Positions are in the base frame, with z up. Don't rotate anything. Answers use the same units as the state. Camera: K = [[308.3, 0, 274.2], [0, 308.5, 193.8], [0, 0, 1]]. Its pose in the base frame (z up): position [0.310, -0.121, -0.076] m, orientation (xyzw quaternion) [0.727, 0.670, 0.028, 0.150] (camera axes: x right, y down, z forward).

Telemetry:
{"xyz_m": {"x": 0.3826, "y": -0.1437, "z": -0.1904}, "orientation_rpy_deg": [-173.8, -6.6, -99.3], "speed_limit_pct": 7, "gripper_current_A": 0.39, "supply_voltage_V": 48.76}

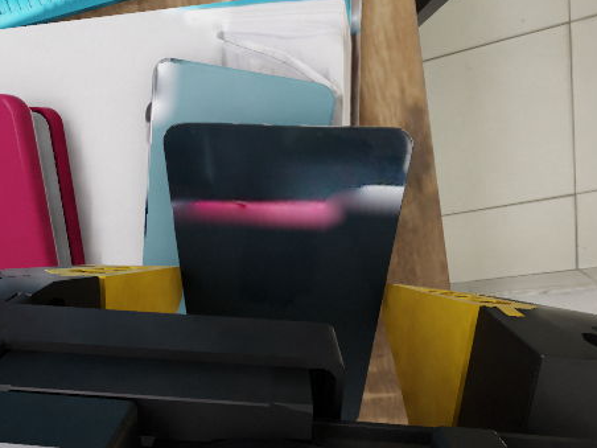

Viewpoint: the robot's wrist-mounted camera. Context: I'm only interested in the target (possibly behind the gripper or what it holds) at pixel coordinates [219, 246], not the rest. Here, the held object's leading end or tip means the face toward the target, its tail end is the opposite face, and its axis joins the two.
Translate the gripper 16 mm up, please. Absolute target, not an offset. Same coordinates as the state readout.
{"x": 0.3826, "y": -0.1437, "z": -0.1744}
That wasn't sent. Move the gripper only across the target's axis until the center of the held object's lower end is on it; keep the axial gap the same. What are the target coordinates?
{"x": 0.3628, "y": -0.1736, "z": -0.1904}
